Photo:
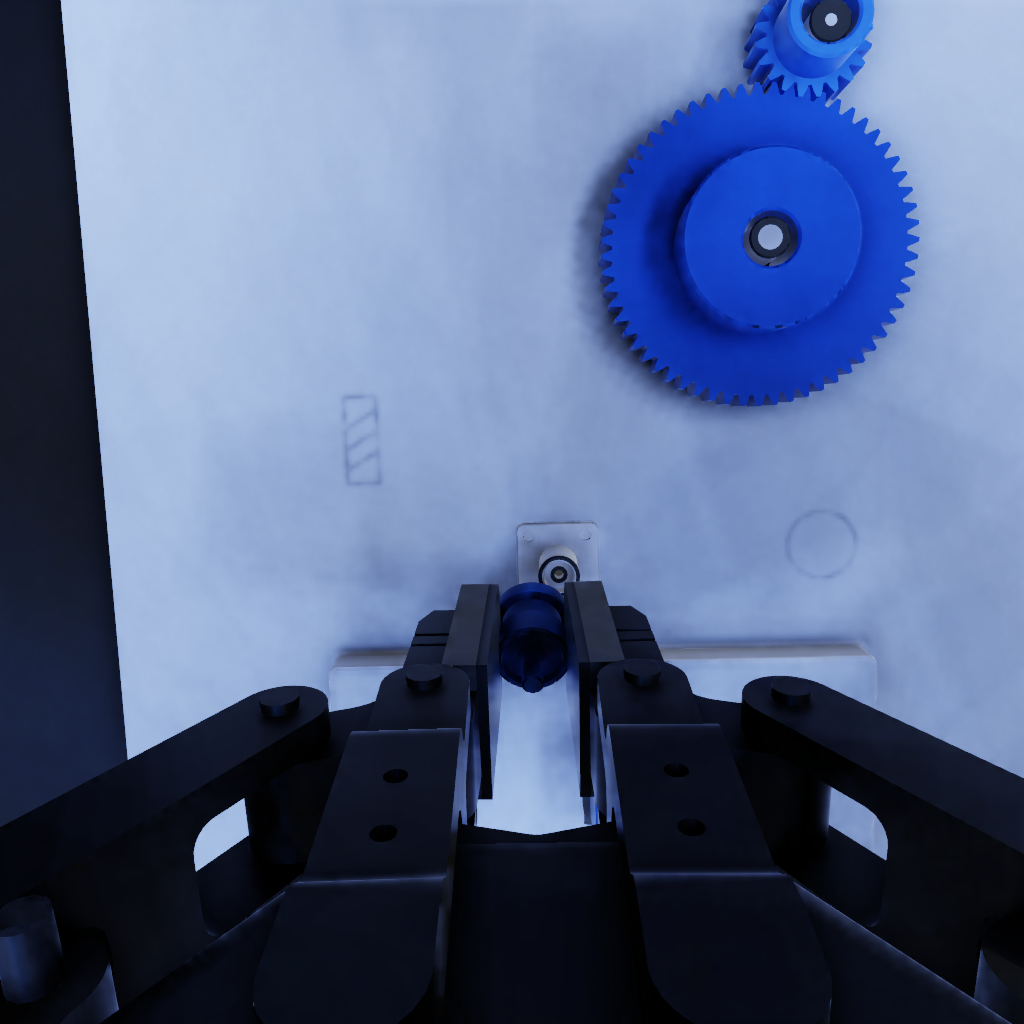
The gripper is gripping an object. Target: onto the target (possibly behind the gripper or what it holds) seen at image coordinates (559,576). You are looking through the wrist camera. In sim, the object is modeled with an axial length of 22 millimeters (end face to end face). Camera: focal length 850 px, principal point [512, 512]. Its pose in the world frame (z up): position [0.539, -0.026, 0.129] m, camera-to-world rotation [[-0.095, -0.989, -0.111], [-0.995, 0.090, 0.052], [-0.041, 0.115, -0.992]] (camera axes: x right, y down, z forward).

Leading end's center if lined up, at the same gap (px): [559, 582]
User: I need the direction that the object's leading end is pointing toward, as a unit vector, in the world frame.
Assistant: [0.35, -0.01, -0.94]
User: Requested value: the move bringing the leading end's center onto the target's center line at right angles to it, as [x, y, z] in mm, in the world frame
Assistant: [5.6, -5.9, 0.0]
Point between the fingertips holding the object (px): [532, 647]
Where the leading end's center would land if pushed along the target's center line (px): [532, 606]
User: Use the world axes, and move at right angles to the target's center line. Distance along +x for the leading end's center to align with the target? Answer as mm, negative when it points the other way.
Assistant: 5.6
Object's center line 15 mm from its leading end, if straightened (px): [530, 632]
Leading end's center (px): [532, 612]
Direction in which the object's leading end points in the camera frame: [0.02, -0.45, 0.89]
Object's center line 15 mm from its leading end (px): [532, 659]
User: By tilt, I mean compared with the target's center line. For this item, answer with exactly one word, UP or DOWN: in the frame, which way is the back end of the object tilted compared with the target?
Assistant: DOWN
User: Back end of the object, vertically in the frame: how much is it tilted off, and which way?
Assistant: 20°, down
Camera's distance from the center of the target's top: 17.2 cm
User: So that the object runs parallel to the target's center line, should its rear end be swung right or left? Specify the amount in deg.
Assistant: 1 deg left
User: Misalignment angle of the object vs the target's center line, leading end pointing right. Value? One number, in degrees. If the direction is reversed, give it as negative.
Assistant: -1
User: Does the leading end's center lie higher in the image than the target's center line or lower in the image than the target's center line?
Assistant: Lower
